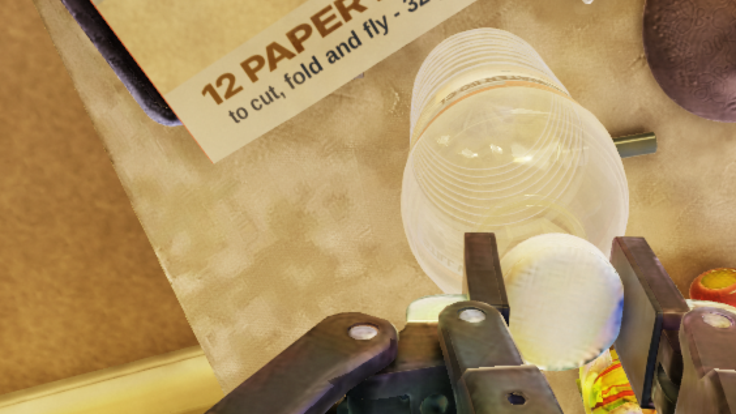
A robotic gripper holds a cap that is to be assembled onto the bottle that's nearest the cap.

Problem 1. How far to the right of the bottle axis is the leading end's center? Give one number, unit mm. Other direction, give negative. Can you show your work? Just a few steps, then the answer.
Leading end at [552, 295], bottle at [534, 275]
Gap along the axis ≈ 8.3 mm
Pushed straight on, it lands at [546, 279]
Its miss has a component of 10.2 px right
Scale that way ≈ 4.31 px/mm
Offset = 10.2 / 4.31 = 2.4 mm
Final answer: +2.4

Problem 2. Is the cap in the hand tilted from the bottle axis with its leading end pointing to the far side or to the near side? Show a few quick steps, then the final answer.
Leading end at [552, 295]
10 mm back along its center line: [559, 310]
If it were straight, that would be at [559, 317]
The difference has a component of 6.1 px to the near side
At about 4.07 px/mm, that's 6.1 / 4.07 = 1.5 mm
Its rear end leans asin(1.5 / 10) = 9° that way, so its leading end points to the far side
Final answer: Far side

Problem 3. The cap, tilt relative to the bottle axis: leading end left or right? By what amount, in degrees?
3 degrees left

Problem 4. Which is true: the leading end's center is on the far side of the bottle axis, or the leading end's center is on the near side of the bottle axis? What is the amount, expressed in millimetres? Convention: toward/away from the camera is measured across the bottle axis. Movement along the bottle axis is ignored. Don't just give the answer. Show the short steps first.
Leading end at [552, 295], bottle at [534, 275]
Gap along the axis ≈ 8.3 mm
Pushed straight on, it lands at [546, 279]
Its miss has a component of 7.0 px to the far side
Scale that way ≈ 3.78 px/mm
Offset = 7.0 / 3.78 = 1.9 mm
Final answer: 1.9 mm to the far side
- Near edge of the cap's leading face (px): [532, 236]
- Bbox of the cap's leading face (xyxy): [487, 232, 617, 355]
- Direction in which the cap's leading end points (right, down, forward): [0.01, -0.29, 0.96]
